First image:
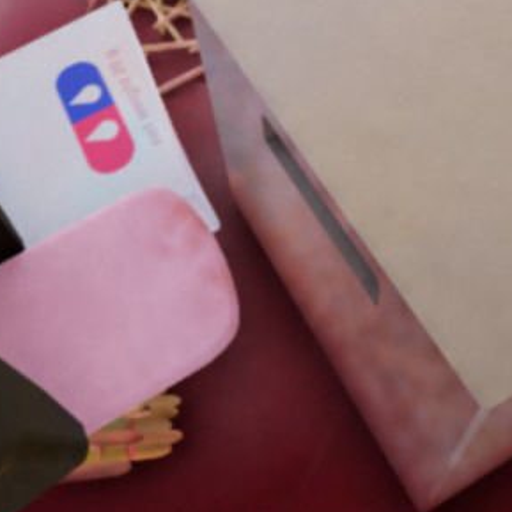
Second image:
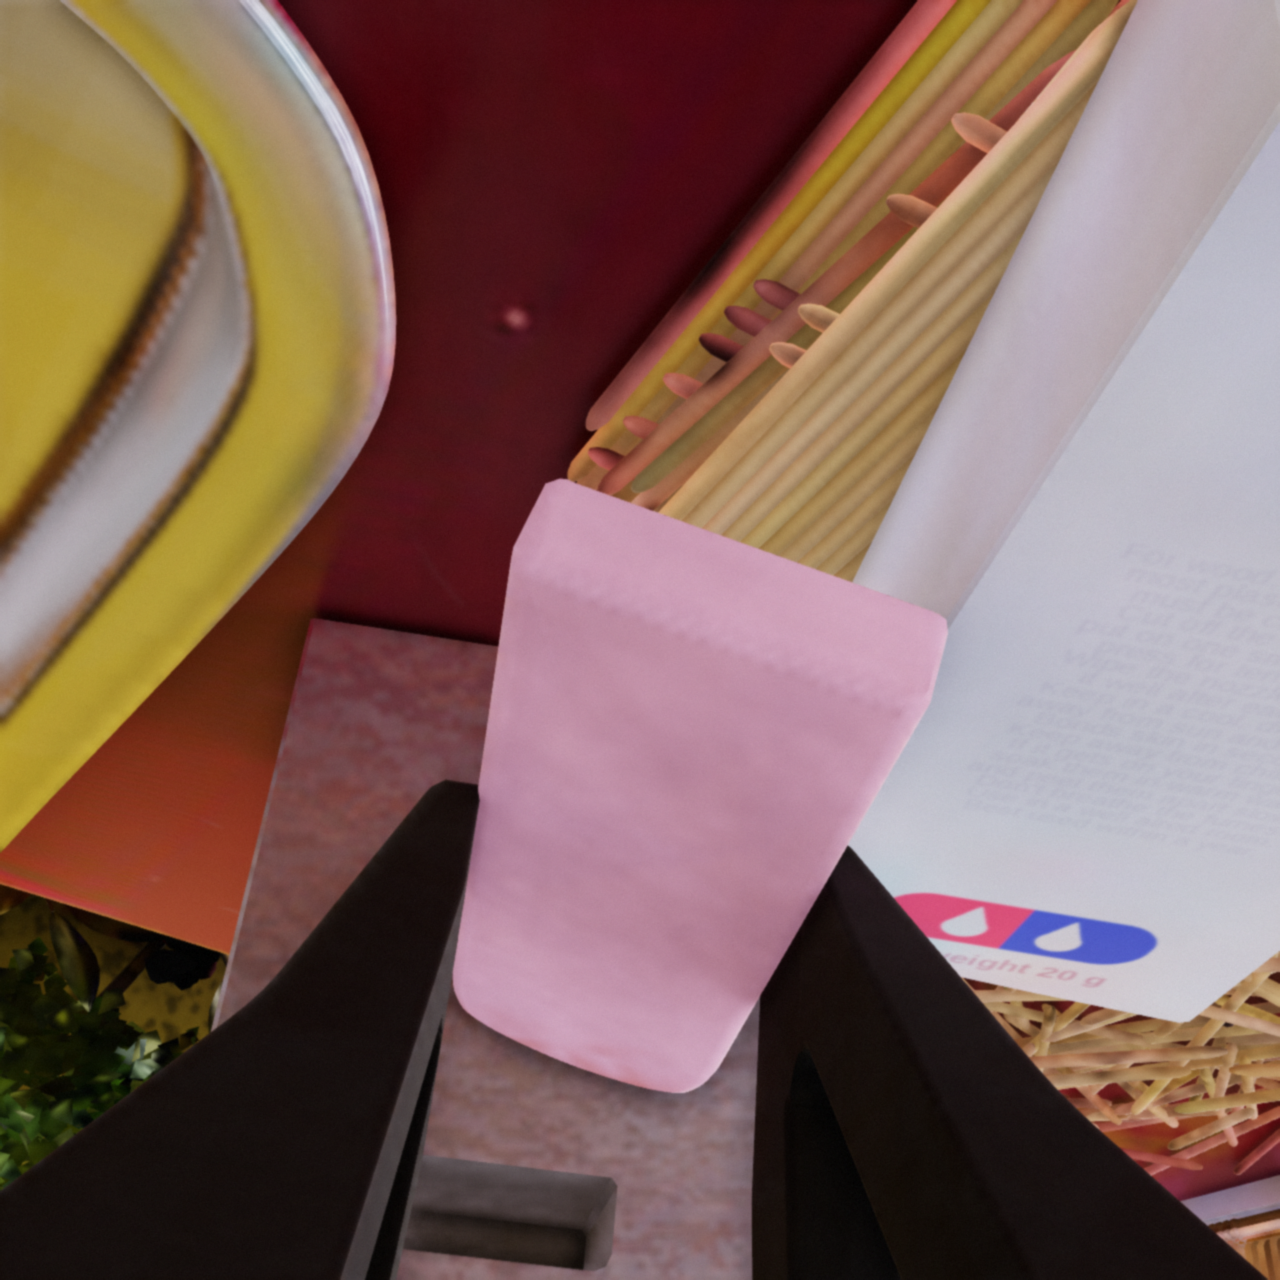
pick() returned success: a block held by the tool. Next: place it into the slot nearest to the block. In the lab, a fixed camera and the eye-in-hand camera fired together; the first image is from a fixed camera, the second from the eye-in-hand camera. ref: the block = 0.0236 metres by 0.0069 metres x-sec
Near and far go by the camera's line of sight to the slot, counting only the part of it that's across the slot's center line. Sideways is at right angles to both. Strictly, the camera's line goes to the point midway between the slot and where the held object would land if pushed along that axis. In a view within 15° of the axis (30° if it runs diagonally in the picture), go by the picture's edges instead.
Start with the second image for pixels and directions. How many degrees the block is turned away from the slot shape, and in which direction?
14° clockwise
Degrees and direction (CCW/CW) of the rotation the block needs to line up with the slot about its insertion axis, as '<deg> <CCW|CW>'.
14 CCW
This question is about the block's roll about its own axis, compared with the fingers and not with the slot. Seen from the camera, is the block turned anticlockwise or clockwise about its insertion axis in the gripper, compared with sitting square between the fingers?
Clockwise
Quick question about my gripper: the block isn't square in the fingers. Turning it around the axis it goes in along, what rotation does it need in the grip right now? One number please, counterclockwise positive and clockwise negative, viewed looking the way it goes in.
14°
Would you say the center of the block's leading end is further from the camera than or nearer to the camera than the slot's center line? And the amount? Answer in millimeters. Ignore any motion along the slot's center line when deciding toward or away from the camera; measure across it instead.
14 mm further
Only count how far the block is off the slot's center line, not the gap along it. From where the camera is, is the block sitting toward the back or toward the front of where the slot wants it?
back
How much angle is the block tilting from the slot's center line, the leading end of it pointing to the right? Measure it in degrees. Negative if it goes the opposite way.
1
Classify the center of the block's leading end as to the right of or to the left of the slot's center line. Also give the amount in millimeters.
3 mm right
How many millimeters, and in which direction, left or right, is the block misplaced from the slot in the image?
3 mm, right
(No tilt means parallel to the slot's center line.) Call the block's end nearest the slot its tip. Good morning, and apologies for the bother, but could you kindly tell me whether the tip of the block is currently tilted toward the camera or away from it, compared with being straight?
Toward
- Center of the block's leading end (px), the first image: (218,245)
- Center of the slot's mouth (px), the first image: (314,202)
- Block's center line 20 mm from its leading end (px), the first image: (90,318)
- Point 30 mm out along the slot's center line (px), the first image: (94,322)
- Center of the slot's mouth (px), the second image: (477,1208)
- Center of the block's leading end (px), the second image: (579,1033)
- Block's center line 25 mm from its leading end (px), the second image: (620,914)
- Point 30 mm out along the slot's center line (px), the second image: (508,1112)
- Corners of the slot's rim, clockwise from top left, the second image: (347,1145), (618,1178), (610,1273), (329,1240)
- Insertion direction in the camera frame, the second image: [-0.16, 0.54, 0.82]
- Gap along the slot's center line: 12 mm
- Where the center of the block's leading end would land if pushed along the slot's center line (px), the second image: (563,1075)
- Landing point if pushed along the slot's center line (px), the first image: (291,205)
